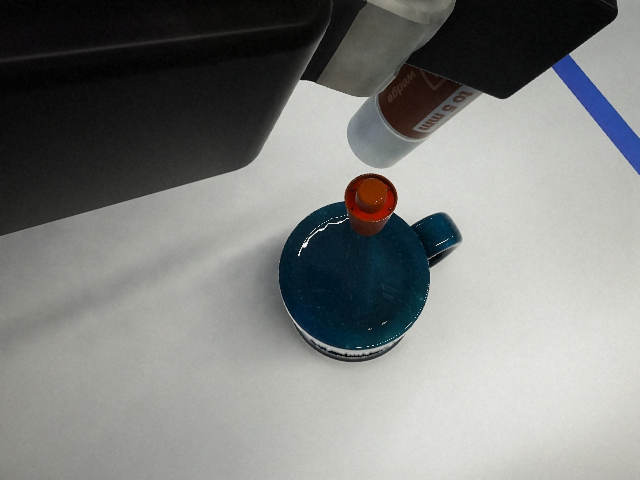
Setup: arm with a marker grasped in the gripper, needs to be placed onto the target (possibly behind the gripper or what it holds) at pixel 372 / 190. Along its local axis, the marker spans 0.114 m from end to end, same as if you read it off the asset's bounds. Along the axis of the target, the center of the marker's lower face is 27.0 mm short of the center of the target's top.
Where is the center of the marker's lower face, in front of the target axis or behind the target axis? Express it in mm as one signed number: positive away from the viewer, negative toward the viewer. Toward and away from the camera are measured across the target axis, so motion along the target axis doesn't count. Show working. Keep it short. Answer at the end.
Lower end at (375, 139), target at (372, 190)
Gap along the axis ≈ 27.0 mm
Pushed straight on, it lands at (368, 181)
Its miss has a component of 8.4 px away from the viewer
Scale that way ≈ 2.65 px/mm
Offset = 8.4 / 2.65 = 3.2 mm
=> 3.2
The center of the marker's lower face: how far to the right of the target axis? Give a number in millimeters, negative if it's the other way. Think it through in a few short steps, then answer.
Lower end at (375, 139), target at (372, 190)
Gap along the axis ≈ 27.0 mm
Pushed straight on, it lands at (368, 181)
Its miss has a component of 5.1 px to the left
Scale that way ≈ 2.92 px/mm
Offset = 5.1 / 2.92 = 1.7 mm
=> -1.7
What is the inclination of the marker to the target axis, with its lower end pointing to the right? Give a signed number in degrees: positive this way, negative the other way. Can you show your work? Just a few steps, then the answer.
Lower end at (375, 139)
20 mm back along its center line: (415, 100)
If it were straight, that would be at (382, 94)
The difference has a component of 34.3 px to the right
At about 4.22 px/mm, that's 34.3 / 4.22 = 8.1 mm
Its upper end leans asin(8.1 / 20) = 24° that way, so its lower end points to the left
=> -24
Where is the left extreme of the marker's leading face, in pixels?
(346, 127)
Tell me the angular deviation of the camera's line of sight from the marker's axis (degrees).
41 deg
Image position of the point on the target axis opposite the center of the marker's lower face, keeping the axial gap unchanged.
(379, 150)
